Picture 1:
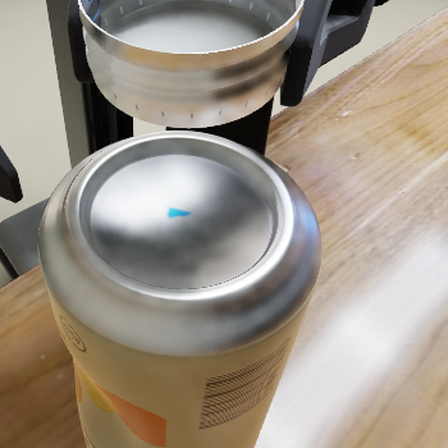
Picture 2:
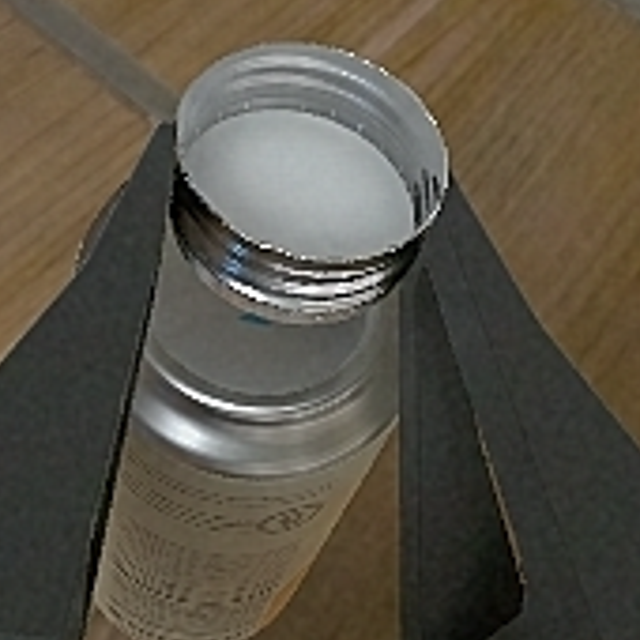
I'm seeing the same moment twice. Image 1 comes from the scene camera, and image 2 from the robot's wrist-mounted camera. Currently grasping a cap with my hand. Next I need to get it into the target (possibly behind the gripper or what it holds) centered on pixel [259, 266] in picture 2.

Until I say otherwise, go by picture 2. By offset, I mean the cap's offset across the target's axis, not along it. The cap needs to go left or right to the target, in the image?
Left
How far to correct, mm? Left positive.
3 mm
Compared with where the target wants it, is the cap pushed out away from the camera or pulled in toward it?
Pulled in
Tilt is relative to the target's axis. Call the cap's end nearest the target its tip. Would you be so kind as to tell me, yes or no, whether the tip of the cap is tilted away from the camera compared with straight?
No
